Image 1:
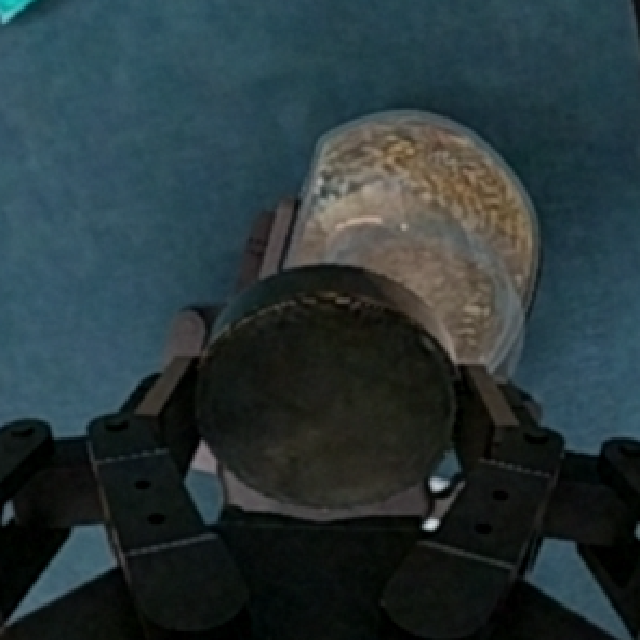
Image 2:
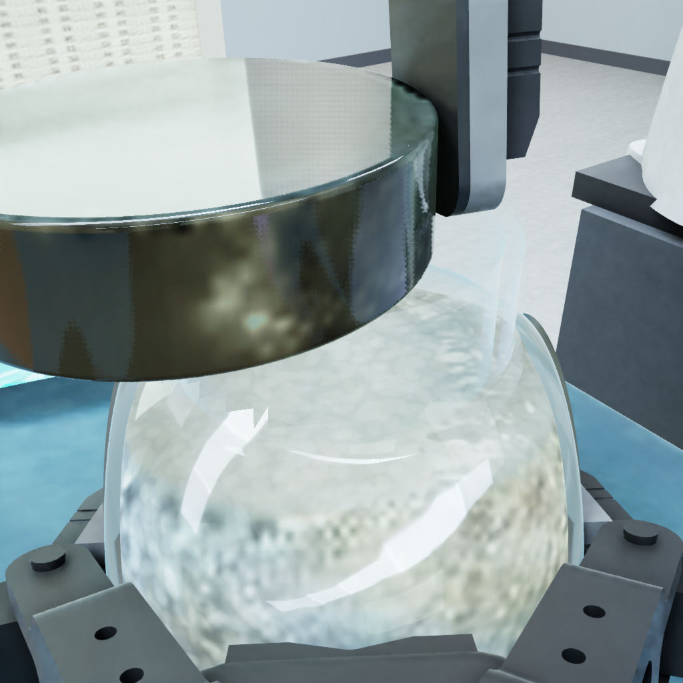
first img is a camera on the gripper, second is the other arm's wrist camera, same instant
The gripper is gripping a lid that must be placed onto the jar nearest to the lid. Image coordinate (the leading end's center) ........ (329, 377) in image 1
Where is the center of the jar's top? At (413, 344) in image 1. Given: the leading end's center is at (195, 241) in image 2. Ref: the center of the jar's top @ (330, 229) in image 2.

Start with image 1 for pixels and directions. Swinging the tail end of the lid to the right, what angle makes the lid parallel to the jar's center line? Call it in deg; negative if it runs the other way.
1
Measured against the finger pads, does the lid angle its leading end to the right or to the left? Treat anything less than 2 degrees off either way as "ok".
ok
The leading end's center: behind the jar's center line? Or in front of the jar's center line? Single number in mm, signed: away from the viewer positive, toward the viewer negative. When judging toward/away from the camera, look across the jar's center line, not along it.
5.0
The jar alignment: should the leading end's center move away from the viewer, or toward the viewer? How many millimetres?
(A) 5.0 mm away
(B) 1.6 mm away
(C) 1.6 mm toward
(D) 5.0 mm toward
D
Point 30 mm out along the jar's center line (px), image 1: (427, 413)
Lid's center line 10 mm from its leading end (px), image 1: (328, 400)
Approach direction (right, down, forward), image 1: [-0.02, -0.46, 0.89]
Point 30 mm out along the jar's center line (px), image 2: (324, 22)
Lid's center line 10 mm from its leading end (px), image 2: (184, 171)
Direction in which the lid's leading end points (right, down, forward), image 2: [0.03, 0.83, 0.56]
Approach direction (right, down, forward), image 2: [0.02, 0.84, 0.55]
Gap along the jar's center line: 4.8 mm
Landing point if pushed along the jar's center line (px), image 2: (199, 272)
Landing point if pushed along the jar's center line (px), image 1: (329, 367)
